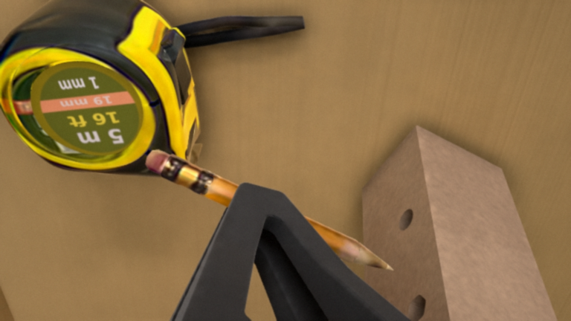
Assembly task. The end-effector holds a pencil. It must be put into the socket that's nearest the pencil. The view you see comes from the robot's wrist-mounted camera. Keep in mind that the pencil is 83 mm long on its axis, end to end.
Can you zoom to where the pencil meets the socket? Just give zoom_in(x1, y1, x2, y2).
zoom_in(300, 151, 470, 321)
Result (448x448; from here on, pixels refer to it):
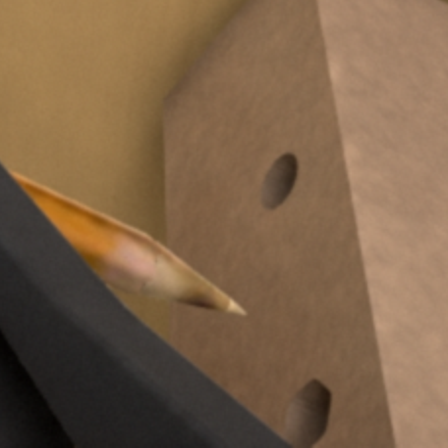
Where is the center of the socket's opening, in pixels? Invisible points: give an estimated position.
(307, 416)
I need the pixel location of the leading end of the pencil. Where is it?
(248, 315)
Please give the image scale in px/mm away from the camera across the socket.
4.8
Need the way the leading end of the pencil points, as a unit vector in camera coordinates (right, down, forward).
[0.88, 0.44, 0.18]
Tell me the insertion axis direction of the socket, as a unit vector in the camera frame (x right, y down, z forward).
[0.89, 0.41, 0.21]
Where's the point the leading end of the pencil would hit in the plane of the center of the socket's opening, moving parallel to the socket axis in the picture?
(316, 344)
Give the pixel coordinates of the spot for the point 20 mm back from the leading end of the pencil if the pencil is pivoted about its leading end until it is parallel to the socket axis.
(103, 252)
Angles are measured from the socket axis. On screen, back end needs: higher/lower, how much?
Lower, 1.6°
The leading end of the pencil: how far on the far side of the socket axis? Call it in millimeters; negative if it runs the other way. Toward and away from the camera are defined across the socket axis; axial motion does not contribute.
4
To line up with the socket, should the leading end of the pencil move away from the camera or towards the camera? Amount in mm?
towards, 4 mm
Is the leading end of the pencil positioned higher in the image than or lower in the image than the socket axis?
higher
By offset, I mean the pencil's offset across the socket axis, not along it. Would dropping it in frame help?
Yes
